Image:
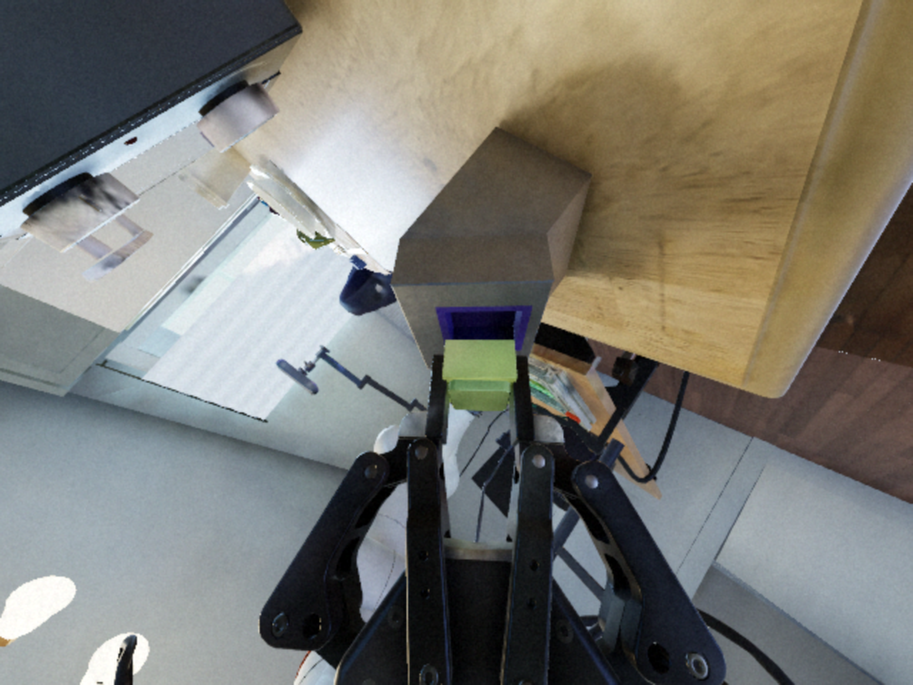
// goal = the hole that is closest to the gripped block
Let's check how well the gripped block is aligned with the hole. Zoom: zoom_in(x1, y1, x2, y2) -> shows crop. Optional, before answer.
zoom_in(420, 270, 590, 440)
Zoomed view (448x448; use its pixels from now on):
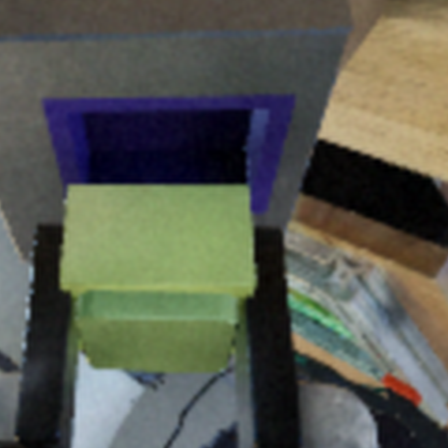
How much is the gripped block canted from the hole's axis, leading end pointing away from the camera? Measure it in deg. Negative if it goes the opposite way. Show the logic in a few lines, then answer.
If it were straight, the gripped block would be seen about 64° from end-on
It's seen about 61° from end-on
Its back end leans 64 - 61 = 3° towards the camera, so its leading end points away from the camera
Answer: +3
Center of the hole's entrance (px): [166, 162]
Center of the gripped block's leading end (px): [157, 228]
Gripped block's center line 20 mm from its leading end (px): [156, 326]
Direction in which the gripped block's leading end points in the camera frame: [0.05, -0.85, 0.53]
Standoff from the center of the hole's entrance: 13.6 mm
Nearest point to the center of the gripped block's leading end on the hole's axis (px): [167, 224]
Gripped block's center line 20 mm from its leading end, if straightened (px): [157, 329]
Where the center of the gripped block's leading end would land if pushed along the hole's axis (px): [157, 167]
